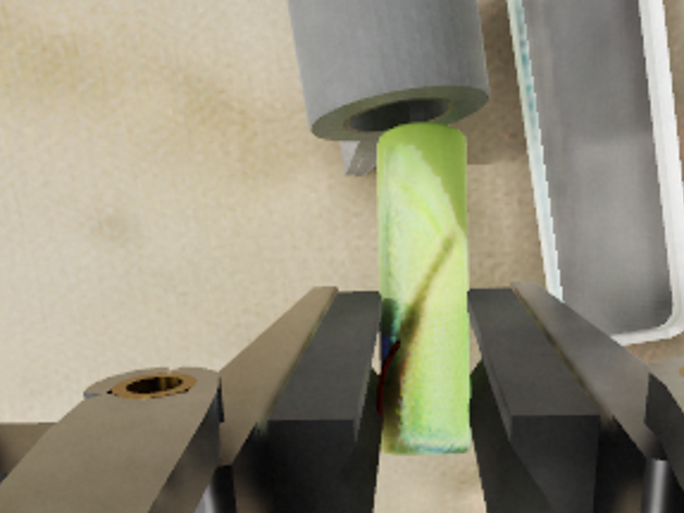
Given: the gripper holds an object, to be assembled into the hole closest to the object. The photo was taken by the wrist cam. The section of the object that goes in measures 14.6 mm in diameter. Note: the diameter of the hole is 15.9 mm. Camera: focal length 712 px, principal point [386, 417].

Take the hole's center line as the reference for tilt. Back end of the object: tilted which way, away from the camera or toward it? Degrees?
Toward the camera, 10.9°

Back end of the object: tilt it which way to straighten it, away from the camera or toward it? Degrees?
Away from the camera, 10.9°

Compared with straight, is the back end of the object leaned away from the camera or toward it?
Toward the camera

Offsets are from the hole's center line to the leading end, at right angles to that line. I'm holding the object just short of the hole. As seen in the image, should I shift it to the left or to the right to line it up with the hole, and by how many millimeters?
To the left, 3 mm

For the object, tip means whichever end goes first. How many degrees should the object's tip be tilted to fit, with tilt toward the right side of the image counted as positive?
-7.8°

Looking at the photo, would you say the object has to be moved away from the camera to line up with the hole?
No

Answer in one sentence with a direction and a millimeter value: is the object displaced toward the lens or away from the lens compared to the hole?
It is displaced 5 mm away from the lens.
